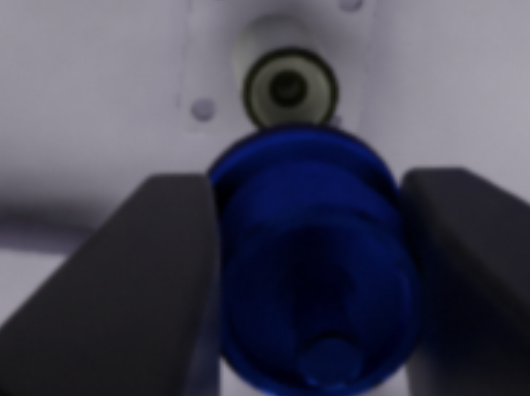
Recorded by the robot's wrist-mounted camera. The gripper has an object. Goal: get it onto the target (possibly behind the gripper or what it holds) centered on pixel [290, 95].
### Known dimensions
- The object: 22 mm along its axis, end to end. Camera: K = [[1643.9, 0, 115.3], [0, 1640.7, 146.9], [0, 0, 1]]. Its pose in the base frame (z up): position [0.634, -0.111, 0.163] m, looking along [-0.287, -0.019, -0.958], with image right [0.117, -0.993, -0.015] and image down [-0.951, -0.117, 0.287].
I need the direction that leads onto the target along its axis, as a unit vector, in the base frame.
[0.00, 0.00, -1.00]
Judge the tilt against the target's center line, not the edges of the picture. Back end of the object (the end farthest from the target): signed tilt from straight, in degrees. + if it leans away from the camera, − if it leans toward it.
3°
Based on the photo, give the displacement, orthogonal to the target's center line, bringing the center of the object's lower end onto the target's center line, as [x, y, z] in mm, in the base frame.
[0.9, -2.2, 0.0]
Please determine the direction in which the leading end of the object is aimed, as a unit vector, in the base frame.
[0.05, 0.01, -1.00]
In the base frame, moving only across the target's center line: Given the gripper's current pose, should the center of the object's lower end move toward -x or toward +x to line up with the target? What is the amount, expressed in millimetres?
0.9 mm +x
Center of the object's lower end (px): (295,216)
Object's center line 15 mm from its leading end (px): (318,307)
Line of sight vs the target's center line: 16°
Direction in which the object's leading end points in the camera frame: [0.01, -0.33, 0.94]
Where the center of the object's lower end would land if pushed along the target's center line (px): (264,102)
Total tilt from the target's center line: 3°
